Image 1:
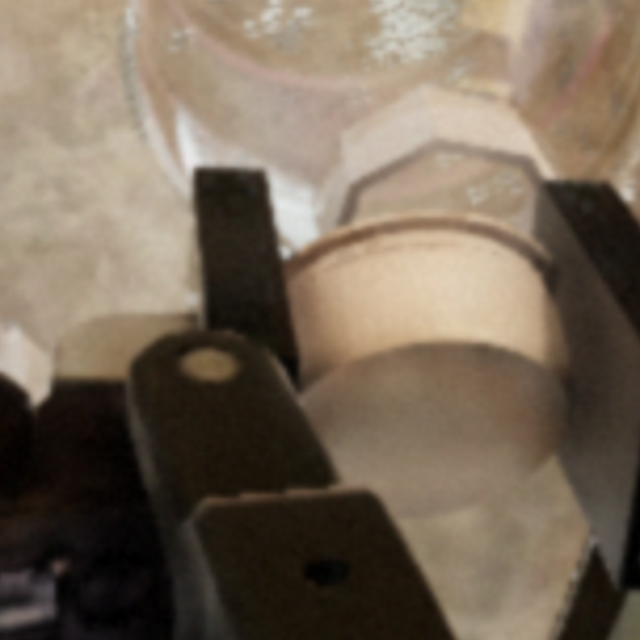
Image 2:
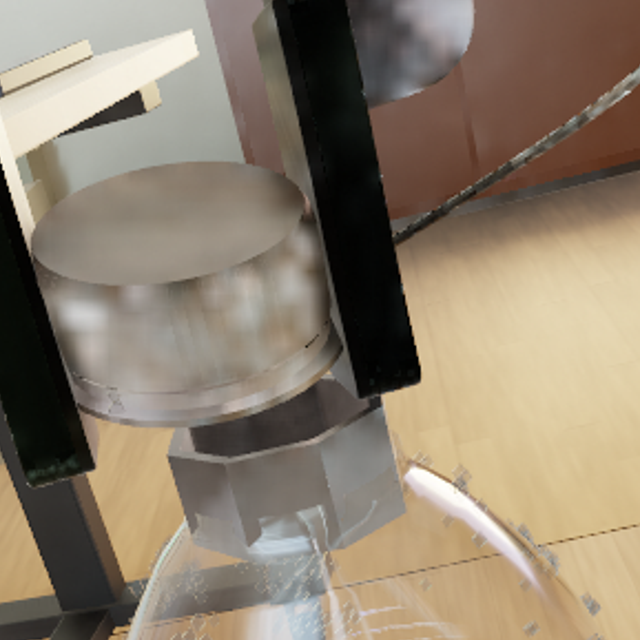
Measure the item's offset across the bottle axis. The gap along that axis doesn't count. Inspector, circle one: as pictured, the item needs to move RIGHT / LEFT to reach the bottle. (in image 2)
Right
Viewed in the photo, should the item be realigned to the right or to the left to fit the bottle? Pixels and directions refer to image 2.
Right
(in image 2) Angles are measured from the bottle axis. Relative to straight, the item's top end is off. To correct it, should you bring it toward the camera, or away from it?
away
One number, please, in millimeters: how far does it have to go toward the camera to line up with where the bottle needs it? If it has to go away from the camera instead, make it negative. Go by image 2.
-2 mm
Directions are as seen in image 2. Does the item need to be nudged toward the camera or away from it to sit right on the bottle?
Away from it
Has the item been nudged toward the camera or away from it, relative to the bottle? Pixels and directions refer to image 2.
Toward it
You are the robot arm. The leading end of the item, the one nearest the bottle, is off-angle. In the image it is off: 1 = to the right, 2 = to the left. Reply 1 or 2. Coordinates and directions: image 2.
2
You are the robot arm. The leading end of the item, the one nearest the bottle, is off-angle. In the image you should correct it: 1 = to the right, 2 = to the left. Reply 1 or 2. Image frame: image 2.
1
